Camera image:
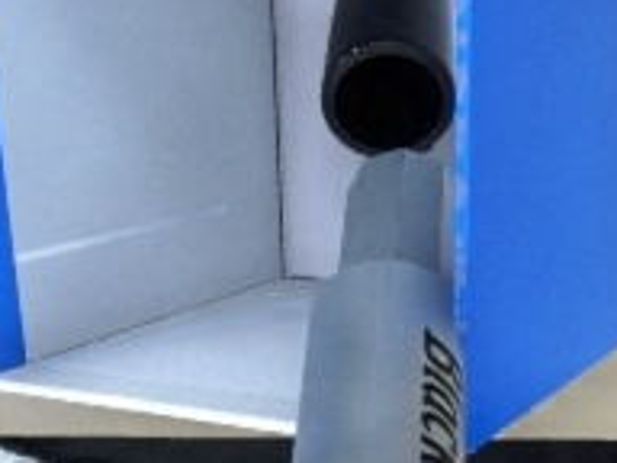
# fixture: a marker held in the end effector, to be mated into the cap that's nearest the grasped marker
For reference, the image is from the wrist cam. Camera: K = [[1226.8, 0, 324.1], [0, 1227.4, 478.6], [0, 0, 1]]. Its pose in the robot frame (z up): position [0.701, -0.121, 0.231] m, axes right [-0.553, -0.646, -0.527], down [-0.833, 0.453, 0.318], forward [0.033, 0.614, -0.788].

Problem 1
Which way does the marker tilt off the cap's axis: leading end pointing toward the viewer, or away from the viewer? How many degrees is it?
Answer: 0°
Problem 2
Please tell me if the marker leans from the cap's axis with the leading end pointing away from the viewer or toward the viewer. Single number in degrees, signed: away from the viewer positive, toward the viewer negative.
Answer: 0
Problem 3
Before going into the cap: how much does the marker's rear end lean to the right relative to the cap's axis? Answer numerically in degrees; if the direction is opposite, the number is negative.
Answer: 0
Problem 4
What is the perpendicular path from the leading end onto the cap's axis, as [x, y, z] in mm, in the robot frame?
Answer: [2.1, 1.4, 1.7]
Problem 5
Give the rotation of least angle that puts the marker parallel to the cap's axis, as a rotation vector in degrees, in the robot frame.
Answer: [0, 0, 0]
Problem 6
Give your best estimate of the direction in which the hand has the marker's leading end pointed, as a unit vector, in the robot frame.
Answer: [0.61, 0.00, -0.79]
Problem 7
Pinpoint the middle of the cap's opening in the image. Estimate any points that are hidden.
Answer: (388, 103)
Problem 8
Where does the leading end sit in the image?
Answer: (401, 193)
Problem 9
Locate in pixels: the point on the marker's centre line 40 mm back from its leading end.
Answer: (390, 382)
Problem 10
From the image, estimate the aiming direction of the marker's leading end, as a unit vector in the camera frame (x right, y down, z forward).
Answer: [0.08, -0.76, 0.64]
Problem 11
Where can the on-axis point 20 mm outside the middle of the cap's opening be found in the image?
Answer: (382, 178)
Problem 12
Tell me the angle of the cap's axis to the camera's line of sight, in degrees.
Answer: 33°
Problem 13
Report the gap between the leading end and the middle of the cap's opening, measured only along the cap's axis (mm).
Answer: 22.7 mm
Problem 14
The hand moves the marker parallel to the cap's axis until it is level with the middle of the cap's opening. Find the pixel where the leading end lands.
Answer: (406, 108)
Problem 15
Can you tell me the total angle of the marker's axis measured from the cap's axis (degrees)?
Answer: 0°
